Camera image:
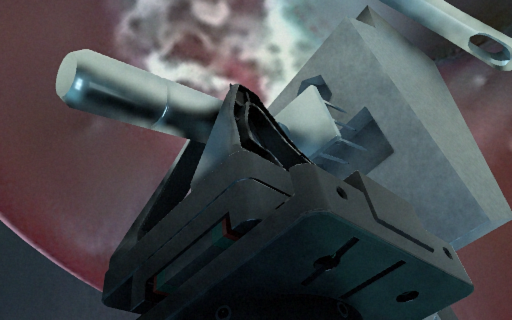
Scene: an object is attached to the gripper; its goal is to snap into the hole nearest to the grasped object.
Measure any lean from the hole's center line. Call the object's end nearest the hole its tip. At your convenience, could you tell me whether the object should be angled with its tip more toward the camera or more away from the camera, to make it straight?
Toward
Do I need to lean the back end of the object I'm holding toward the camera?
No.
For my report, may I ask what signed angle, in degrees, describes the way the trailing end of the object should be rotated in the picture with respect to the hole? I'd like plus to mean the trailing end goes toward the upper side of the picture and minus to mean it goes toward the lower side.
-8.2°
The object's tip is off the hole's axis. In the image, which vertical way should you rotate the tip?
Up
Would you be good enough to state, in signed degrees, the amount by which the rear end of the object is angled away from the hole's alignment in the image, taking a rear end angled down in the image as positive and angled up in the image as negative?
-8.2°
